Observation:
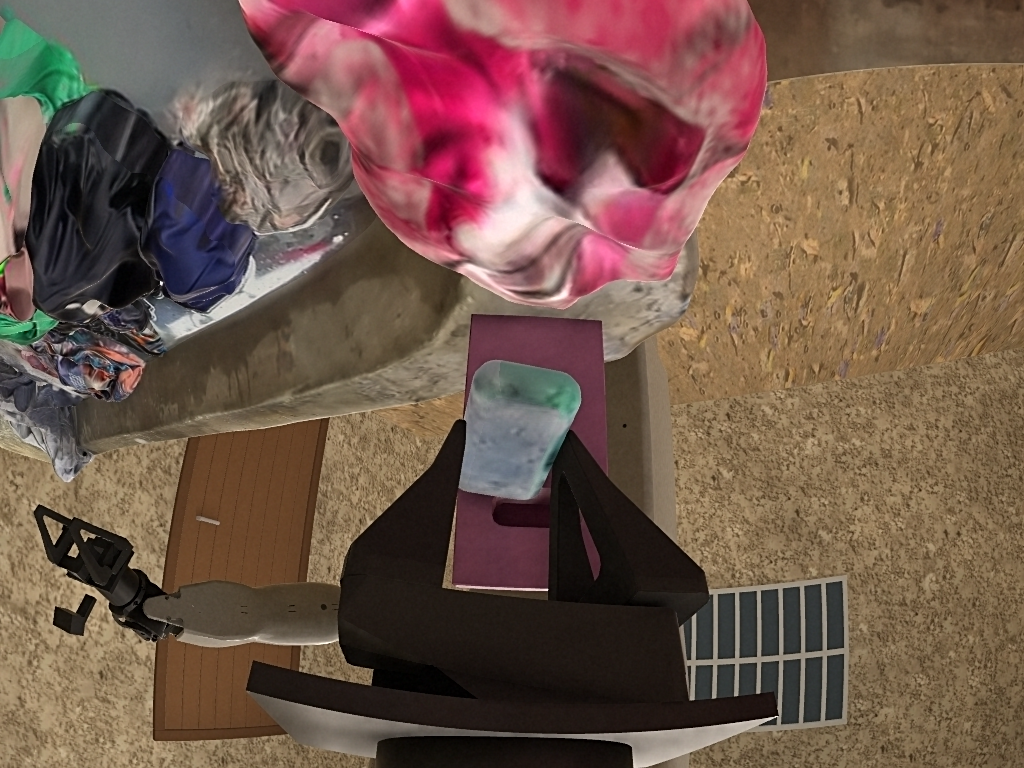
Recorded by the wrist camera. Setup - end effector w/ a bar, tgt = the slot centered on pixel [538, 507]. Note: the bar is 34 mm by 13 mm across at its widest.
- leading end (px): [494, 486]
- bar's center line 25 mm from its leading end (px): [507, 448]
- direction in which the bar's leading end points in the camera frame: [-0.21, 0.69, 0.69]
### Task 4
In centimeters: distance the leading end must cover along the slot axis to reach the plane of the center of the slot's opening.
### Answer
Unclear from nearly end-on: probably 0.10 to 2.30 cm. A look from the side would settle it.
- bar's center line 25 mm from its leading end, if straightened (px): [494, 470]
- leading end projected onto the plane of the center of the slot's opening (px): [493, 494]
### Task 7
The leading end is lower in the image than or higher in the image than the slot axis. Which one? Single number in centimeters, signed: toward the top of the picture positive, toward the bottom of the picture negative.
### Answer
0.54
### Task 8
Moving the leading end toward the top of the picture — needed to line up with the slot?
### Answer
no
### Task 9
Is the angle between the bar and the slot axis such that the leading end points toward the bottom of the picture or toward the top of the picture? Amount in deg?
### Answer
20° down
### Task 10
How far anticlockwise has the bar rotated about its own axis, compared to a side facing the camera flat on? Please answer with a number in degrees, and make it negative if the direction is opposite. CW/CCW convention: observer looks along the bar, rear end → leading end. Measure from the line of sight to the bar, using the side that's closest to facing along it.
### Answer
12
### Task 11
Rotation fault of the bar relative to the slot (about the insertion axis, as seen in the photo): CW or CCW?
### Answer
CW
